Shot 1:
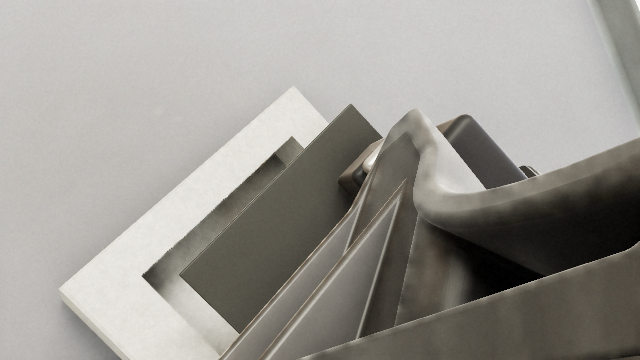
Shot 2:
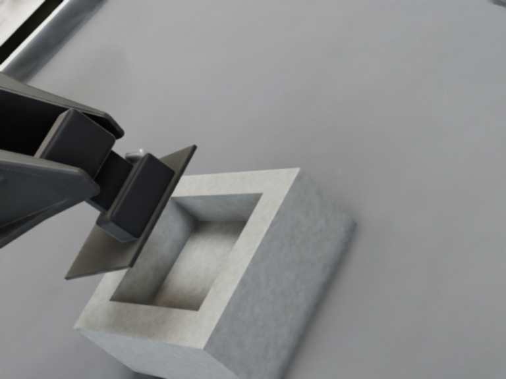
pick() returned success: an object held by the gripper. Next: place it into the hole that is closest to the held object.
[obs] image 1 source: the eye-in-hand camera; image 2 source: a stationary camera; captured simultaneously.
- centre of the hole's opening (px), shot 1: [285, 264]
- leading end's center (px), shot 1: [340, 256]
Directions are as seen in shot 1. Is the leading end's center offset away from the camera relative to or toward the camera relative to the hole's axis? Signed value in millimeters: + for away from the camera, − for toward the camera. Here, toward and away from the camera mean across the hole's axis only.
4.6
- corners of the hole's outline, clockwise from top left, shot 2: [171, 196], [263, 192], [198, 311], [108, 300]
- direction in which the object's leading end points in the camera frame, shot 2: [0.75, 0.55, 0.37]
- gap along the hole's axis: 33.2 mm
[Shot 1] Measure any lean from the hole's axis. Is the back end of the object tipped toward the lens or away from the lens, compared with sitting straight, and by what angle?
Toward the lens, 8°
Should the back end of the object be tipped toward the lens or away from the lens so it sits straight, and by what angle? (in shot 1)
Away from the lens, 8°
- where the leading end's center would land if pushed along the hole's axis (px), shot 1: [300, 270]
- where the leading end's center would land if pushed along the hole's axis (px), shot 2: [180, 258]
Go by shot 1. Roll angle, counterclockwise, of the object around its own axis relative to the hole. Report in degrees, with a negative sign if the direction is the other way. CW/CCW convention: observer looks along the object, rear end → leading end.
2
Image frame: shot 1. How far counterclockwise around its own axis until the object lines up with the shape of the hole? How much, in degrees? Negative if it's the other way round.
-2
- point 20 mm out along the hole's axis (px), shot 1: [305, 256]
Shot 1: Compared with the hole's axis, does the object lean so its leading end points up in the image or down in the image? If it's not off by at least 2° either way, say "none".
up
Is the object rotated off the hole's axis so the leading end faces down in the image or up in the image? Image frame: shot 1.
up
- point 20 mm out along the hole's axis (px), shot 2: [153, 223]
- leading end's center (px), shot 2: [129, 216]
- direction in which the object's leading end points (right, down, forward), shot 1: [-0.29, 0.13, 0.95]
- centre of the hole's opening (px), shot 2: [183, 248]
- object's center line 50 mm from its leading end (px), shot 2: [35, 151]
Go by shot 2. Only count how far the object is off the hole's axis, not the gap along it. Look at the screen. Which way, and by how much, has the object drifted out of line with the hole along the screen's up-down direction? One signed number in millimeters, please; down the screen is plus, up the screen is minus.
+4.2 mm
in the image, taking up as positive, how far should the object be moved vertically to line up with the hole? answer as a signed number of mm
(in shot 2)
+4.2 mm
